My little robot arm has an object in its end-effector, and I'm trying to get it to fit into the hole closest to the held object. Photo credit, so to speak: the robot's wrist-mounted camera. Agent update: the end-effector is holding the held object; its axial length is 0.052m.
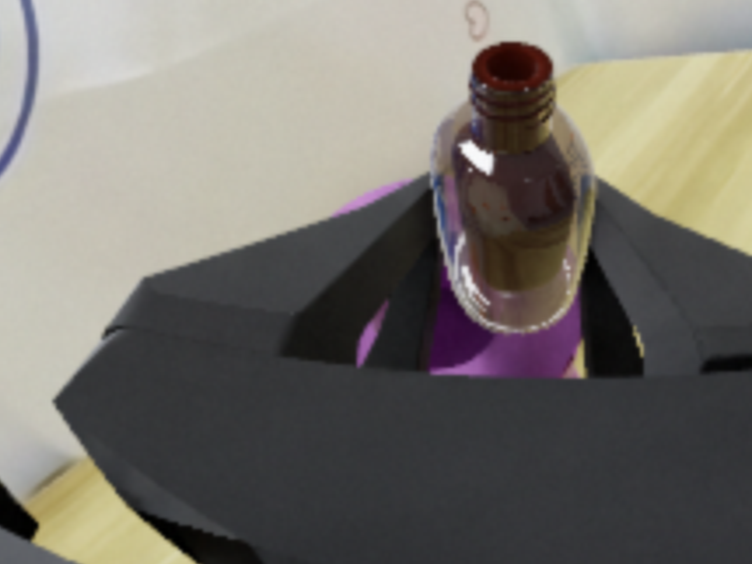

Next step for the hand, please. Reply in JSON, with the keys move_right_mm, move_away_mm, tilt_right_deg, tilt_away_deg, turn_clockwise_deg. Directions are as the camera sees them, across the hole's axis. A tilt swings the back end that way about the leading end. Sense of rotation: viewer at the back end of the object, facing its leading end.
{"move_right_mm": -17.2, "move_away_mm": 2.7, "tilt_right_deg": -1, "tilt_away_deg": -5, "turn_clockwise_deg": 0}
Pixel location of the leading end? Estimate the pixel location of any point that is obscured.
(510, 269)
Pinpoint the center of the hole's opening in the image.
(432, 295)
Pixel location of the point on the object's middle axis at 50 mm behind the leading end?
(512, 77)
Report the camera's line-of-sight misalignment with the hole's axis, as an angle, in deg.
27 deg
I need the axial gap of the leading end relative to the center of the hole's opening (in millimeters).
13.5 mm
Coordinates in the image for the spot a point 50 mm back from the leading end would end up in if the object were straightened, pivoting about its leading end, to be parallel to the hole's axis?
(511, 97)
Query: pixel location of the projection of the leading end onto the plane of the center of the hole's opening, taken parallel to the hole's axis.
(510, 298)
